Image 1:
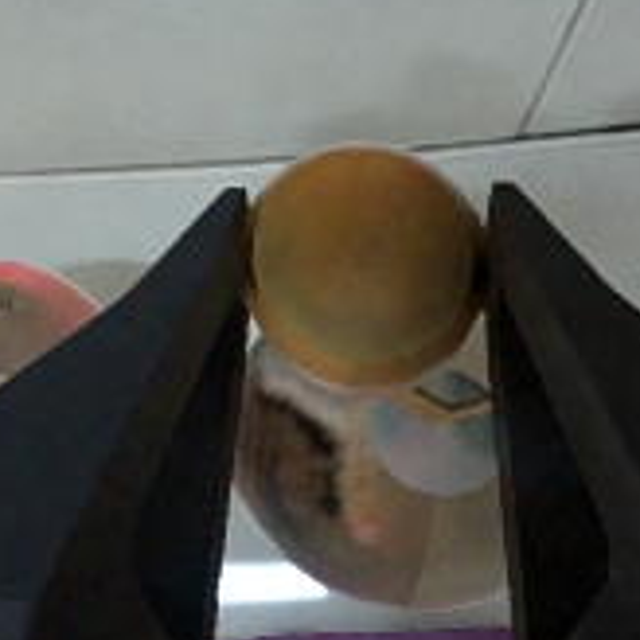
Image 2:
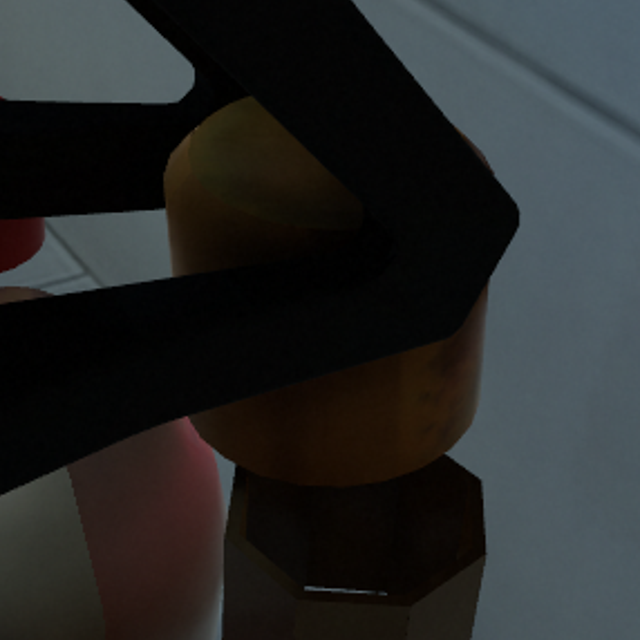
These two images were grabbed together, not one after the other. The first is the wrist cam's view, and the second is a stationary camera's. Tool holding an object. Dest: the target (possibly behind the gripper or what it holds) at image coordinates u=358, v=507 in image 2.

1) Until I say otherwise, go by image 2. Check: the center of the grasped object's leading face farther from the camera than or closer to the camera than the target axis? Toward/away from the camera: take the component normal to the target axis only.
farther

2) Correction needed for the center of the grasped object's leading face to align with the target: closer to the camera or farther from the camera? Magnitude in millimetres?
closer, 15.5 mm

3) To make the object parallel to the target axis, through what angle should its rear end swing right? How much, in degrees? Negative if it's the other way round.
2

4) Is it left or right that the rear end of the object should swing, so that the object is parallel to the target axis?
right

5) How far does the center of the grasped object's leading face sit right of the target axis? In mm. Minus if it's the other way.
-4.0

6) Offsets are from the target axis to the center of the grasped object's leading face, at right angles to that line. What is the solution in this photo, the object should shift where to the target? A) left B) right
B

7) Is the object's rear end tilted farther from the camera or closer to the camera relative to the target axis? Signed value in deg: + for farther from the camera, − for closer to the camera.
-1
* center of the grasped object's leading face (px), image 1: (367, 296)
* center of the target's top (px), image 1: (460, 328)
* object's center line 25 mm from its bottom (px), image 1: (374, 261)
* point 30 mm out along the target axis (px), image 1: (493, 283)
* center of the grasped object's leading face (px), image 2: (332, 381)
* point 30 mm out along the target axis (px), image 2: (382, 269)
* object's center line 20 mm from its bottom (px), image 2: (336, 230)
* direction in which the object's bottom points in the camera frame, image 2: [-0.07, 0.80, 0.60]
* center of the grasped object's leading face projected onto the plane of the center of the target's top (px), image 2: (330, 409)
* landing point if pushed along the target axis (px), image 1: (366, 302)
